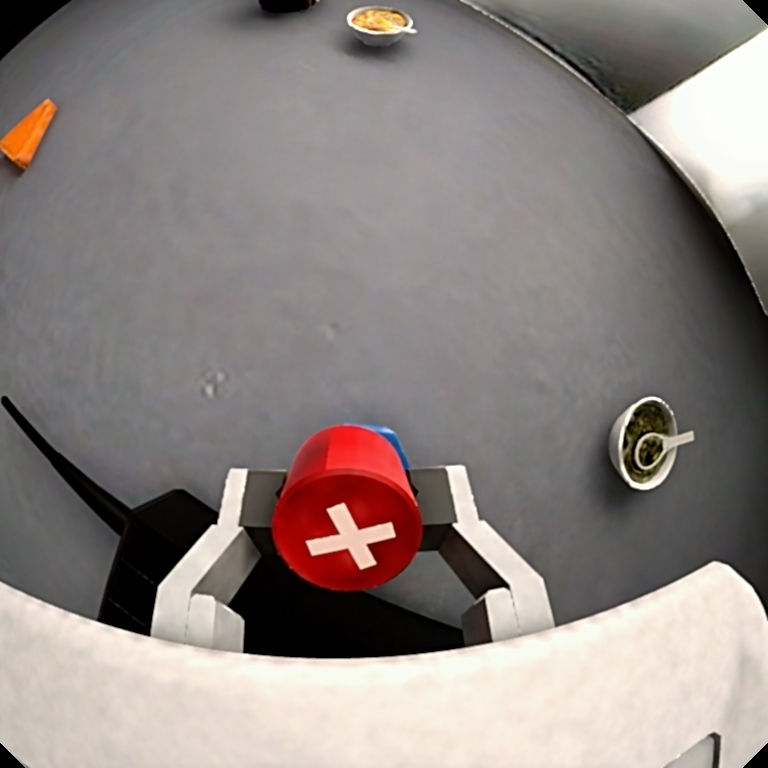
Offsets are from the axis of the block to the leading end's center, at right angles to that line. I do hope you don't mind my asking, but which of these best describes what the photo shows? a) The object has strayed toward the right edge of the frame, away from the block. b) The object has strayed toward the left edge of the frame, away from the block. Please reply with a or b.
b
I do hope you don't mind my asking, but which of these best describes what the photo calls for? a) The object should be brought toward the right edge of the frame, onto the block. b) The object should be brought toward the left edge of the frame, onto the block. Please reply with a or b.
a
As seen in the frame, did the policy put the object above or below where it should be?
Above
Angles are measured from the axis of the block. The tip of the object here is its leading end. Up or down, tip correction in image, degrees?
Down 13°
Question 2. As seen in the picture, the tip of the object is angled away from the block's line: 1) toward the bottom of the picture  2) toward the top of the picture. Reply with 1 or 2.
2
